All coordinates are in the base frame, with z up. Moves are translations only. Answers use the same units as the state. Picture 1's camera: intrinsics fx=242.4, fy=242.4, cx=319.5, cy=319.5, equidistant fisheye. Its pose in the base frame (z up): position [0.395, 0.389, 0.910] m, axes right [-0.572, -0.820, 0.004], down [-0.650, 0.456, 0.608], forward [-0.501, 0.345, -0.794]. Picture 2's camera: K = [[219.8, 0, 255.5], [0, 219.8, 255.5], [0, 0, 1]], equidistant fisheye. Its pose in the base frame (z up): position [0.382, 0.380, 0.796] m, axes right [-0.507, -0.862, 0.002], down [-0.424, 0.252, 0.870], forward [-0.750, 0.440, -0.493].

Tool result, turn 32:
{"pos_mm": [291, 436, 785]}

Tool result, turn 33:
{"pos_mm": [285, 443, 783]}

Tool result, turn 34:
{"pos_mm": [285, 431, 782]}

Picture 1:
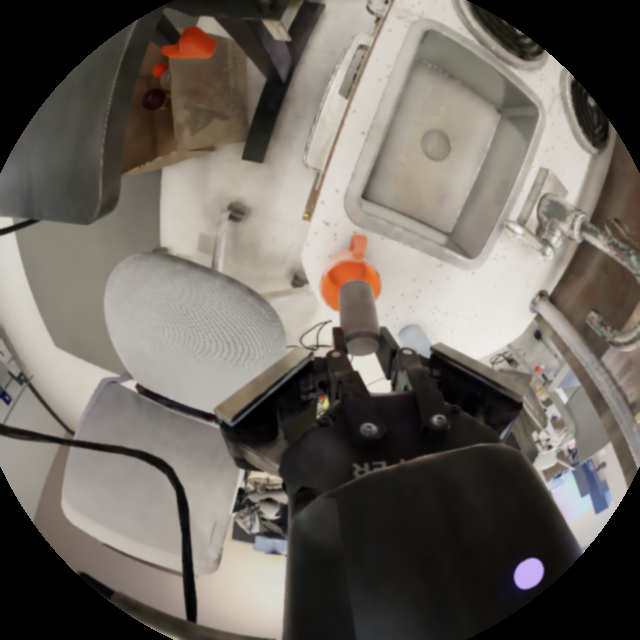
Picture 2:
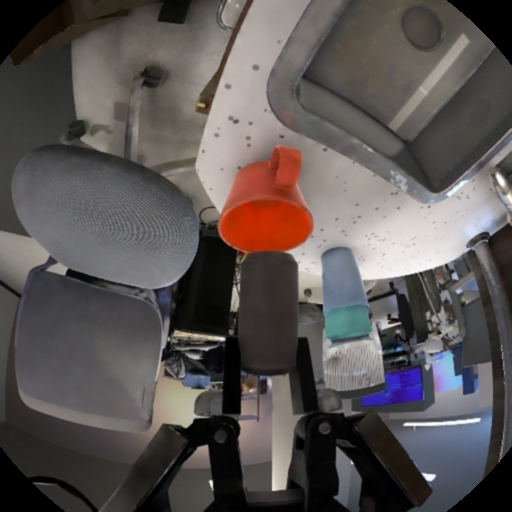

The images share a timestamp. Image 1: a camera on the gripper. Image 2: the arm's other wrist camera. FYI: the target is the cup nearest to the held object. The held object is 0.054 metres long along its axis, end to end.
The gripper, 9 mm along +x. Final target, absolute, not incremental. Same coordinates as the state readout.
[294, 431, 782]
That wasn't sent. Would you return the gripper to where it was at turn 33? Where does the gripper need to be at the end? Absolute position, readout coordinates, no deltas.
[285, 443, 783]
